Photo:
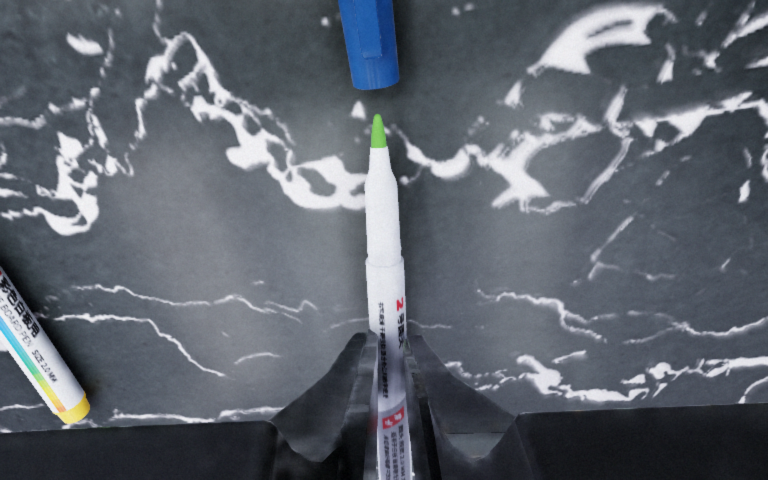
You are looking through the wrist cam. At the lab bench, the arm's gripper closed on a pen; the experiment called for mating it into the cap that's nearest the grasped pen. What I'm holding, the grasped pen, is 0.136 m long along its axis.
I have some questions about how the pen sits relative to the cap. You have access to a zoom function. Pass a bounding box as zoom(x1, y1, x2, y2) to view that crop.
zoom(250, 50, 450, 250)
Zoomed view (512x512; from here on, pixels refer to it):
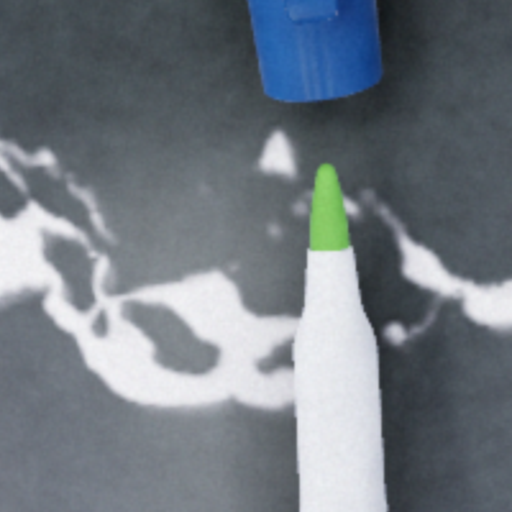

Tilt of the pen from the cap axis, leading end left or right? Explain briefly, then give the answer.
Leading end at (325, 163)
30 mm back along its center line: (341, 471)
If it were straight, that would be at (365, 445)
The difference has a component of 26.3 px left
At about 9.92 px/mm, that's 26.3 / 9.92 = 2.7 mm
Its back end leans asin(2.7 / 30) = 5° that way, so its leading end points right
So: right

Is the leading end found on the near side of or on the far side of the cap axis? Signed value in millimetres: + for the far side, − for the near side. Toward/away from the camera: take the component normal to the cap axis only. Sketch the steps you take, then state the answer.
Leading end at (325, 163), cap at (323, 82)
Gap along the axis ≈ 6.2 mm
Pushed straight in, it lands at (316, 95)
Its miss has a component of 11.2 px to the near side
Scale that way ≈ 3.19 px/mm
Offset = 11.2 / 3.19 = 3.5 mm
So: -3.5

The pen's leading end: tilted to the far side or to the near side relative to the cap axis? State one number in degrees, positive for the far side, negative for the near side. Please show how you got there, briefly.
Leading end at (325, 163)
30 mm back along its center line: (341, 471)
If it were straight, that would be at (365, 445)
The difference has a component of 27.7 px to the near side
At about 5.18 px/mm, that's 27.7 / 5.18 = 5.3 mm
Its back end leans asin(5.3 / 30) = 10° that way, so its leading end points to the far side
So: 10

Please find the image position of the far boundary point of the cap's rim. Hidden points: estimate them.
(321, 69)

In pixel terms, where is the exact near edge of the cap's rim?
(325, 97)

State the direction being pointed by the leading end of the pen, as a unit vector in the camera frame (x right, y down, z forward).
[-0.05, -0.92, -0.38]

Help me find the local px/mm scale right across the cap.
11.1
